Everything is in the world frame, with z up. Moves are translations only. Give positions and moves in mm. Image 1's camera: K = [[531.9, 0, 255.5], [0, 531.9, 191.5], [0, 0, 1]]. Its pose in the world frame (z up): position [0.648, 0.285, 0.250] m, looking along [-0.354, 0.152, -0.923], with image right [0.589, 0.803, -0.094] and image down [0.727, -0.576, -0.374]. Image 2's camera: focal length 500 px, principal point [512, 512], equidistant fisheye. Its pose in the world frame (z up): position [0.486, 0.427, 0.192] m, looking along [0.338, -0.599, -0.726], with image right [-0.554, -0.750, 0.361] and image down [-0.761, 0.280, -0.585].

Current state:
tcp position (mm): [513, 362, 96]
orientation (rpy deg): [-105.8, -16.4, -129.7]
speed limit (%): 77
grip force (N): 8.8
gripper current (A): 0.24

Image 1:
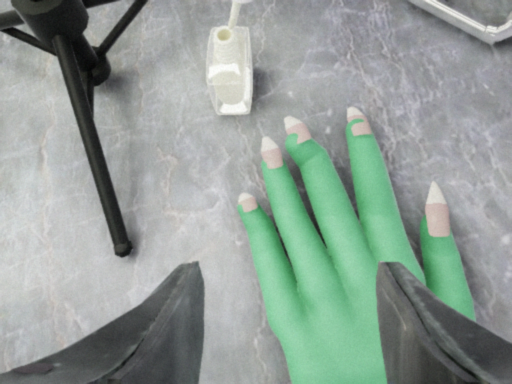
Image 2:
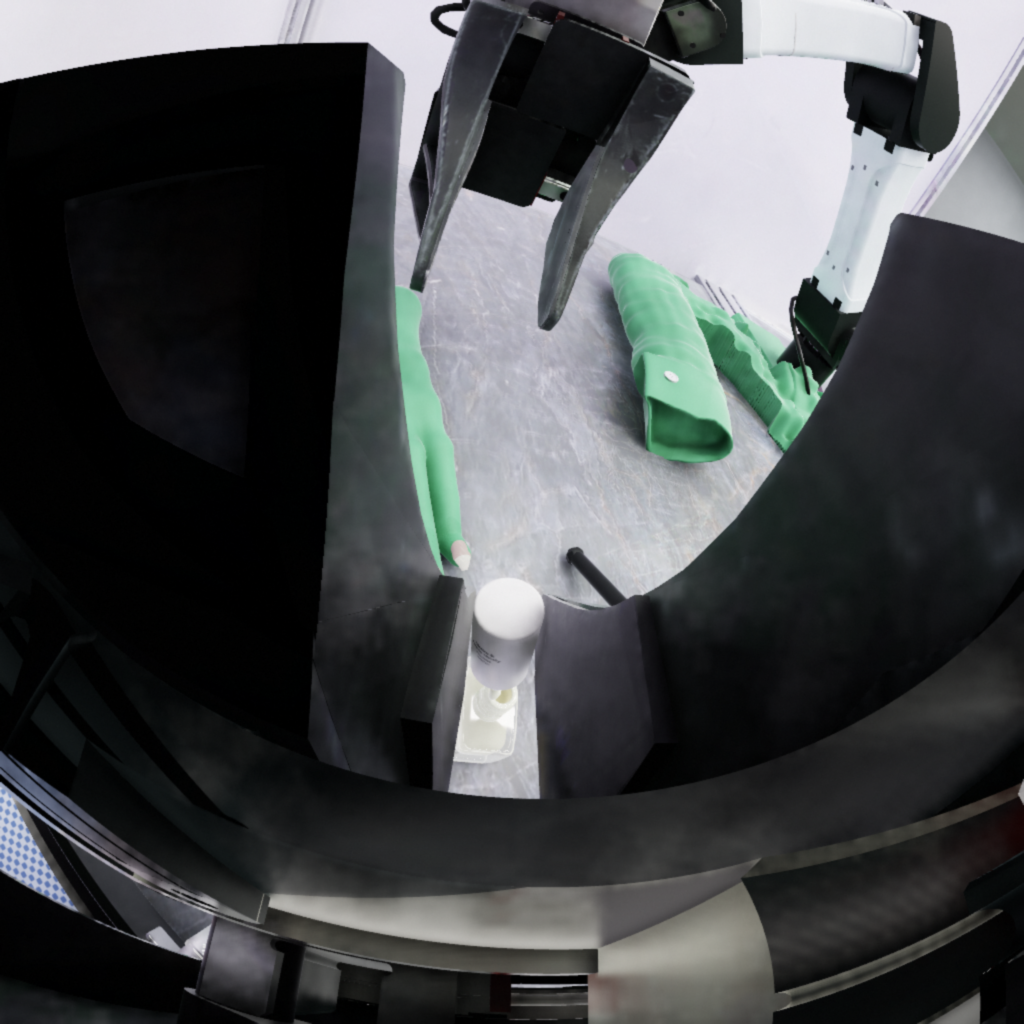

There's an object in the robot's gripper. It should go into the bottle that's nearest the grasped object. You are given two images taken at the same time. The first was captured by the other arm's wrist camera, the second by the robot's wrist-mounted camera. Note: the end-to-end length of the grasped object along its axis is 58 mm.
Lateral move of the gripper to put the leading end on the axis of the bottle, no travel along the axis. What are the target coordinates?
[513, 358, 96]
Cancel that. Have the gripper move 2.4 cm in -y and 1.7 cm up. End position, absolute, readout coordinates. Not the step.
[513, 338, 113]
